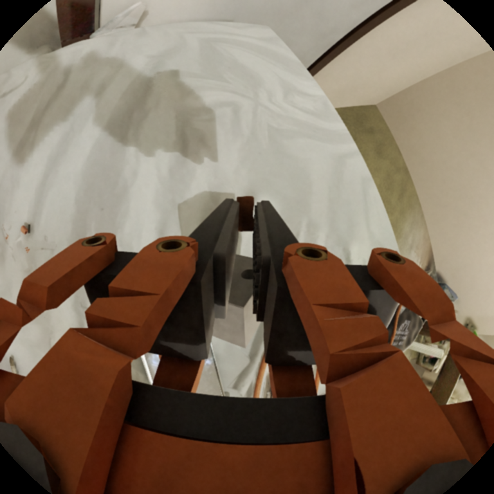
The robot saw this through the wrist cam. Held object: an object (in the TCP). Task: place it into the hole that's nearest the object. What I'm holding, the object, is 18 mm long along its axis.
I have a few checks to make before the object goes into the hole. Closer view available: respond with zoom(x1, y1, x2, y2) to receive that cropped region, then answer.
zoom(170, 160, 340, 330)
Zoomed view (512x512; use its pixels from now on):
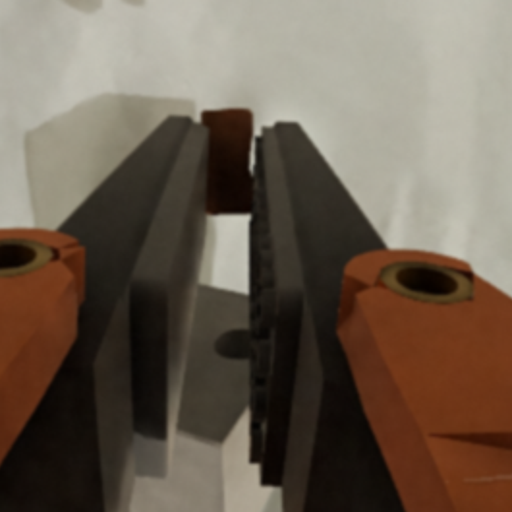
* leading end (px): (230, 215)
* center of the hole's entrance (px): (241, 343)
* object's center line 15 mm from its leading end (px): (227, 124)
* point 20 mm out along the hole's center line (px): (240, 255)
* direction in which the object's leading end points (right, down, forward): [0.03, 0.98, 0.21]
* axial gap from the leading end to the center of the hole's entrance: 32.3 mm
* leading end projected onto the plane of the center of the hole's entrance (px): (234, 371)
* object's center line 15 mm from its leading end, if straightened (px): (228, 128)
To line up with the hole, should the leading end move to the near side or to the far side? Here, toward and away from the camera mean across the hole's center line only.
far side
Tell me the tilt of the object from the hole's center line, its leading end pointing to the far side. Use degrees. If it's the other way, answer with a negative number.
-15
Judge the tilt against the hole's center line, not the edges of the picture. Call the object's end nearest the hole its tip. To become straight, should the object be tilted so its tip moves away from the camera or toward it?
It should be tilted so its tip moves away from the camera.
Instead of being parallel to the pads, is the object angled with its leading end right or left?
right
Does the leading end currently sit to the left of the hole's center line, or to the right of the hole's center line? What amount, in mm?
left, 1.6 mm
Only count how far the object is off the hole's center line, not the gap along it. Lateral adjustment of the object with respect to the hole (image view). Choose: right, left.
Right
